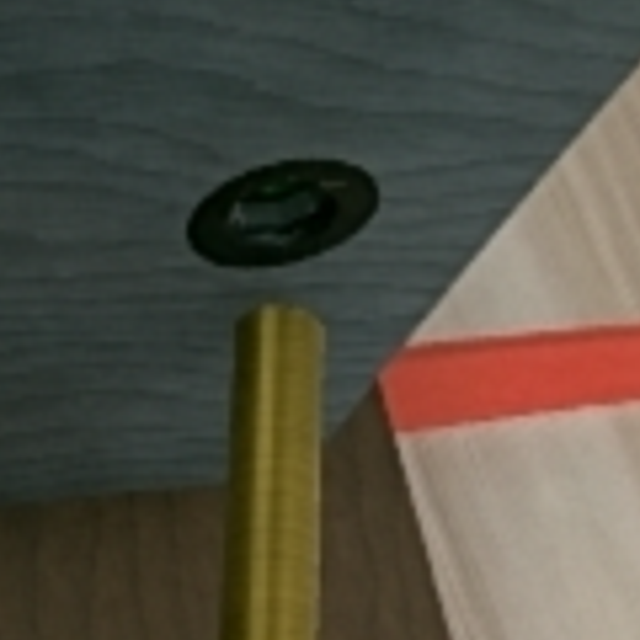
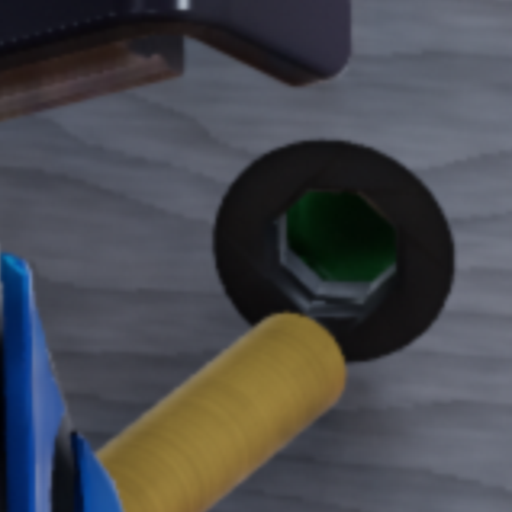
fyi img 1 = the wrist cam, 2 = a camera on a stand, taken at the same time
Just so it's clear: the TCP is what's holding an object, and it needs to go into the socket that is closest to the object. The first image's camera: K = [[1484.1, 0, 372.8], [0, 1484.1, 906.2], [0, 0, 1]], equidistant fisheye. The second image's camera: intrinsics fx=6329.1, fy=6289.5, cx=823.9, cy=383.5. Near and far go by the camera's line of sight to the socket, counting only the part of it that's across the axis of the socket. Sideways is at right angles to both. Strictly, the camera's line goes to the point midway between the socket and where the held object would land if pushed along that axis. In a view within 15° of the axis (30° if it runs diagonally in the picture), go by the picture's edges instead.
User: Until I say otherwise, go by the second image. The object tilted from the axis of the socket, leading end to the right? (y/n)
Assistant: yes

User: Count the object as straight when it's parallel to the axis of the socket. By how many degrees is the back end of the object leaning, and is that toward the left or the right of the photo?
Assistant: 13.7°, toward the left.

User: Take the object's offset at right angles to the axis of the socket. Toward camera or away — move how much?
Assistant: 4.5 mm toward the camera.

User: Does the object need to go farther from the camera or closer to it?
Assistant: Closer to the camera, by 4.5 mm.
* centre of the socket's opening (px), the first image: (283, 214)
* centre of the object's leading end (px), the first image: (279, 325)
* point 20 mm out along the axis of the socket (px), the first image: (330, 403)
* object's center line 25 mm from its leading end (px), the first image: (269, 570)
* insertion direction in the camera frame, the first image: [-0.22, -0.97, 0.10]
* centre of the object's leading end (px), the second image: (300, 361)
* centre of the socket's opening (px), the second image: (335, 251)
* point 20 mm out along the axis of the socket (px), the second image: (276, 365)
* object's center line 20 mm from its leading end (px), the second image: (169, 467)
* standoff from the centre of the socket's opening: 9.3 mm
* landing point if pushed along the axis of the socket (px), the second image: (326, 308)
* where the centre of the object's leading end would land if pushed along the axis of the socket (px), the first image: (259, 242)
